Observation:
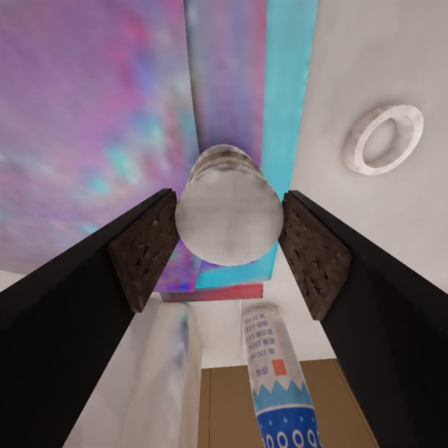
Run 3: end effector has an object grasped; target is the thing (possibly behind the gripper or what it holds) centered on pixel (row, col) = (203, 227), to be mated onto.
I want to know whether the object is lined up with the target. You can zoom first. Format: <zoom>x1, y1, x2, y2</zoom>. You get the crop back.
<zoom>140, 120, 280, 260</zoom>
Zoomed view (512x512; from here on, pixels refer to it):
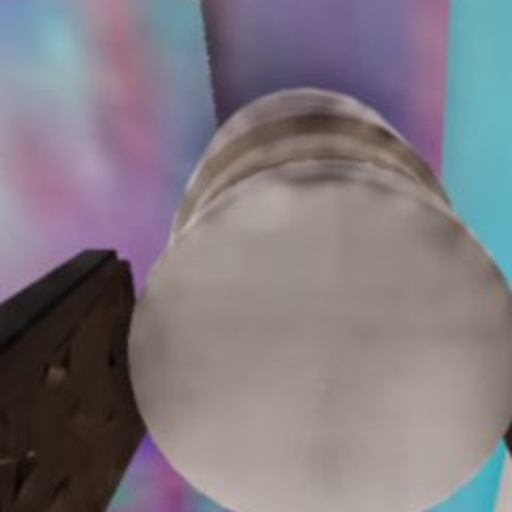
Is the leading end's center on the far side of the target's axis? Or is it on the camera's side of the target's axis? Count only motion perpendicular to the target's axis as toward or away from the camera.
far side
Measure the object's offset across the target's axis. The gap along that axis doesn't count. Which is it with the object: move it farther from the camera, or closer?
Move it closer to the camera, 2 mm.
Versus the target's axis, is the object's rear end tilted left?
yes
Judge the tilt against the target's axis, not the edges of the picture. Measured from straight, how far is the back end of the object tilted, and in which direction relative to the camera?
5°, toward the camera
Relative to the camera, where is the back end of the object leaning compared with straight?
Toward the camera
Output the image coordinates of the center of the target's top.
(320, 303)
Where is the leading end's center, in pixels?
(325, 335)
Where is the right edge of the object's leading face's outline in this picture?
(498, 313)
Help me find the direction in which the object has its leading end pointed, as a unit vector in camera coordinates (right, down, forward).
[0.04, -0.47, 0.88]
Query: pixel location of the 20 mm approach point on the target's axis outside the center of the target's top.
(331, 369)
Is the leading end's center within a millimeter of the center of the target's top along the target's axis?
no
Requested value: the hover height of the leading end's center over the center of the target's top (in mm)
7 mm
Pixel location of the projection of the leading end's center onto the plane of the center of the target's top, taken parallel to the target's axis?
(322, 315)
